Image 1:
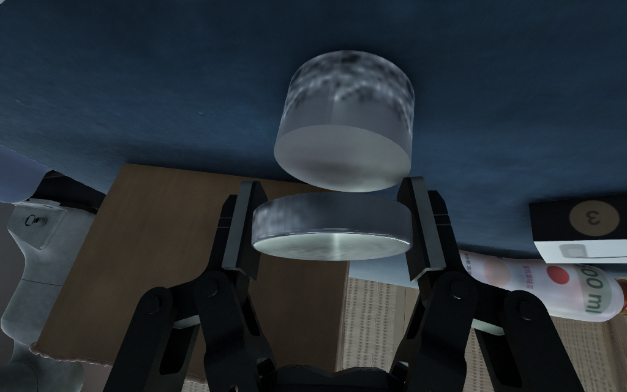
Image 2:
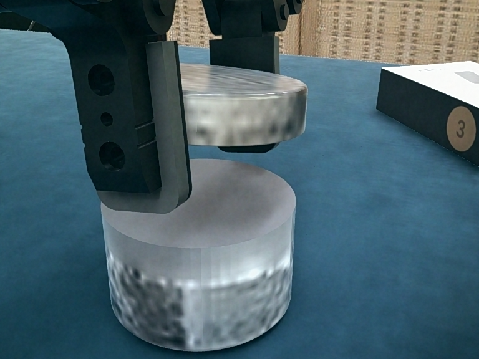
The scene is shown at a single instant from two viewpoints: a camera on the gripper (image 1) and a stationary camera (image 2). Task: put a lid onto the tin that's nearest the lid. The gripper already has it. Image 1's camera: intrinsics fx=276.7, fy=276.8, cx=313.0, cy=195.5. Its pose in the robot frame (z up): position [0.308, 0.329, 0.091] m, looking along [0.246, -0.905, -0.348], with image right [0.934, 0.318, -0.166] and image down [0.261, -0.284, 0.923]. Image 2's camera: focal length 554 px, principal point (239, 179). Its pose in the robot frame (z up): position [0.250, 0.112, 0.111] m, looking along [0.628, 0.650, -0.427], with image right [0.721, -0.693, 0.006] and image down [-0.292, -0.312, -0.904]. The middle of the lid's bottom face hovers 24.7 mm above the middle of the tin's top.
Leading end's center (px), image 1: (330, 219)
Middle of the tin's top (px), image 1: (339, 165)
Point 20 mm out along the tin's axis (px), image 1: (333, 208)
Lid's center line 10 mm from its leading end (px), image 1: (330, 244)
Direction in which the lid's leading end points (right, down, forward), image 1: [0.01, -0.94, 0.35]
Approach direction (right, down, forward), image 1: [0.17, -0.92, 0.35]
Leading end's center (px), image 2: (196, 119)
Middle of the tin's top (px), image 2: (199, 196)
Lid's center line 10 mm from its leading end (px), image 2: (198, 83)
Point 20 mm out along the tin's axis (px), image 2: (197, 134)
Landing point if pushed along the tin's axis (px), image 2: (198, 196)
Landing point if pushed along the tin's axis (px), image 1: (338, 165)
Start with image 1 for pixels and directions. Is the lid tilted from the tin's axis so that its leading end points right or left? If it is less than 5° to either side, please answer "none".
Left
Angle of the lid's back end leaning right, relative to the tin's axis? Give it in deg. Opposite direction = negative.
+9
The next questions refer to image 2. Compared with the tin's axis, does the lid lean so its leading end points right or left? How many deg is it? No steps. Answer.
Left, 5°
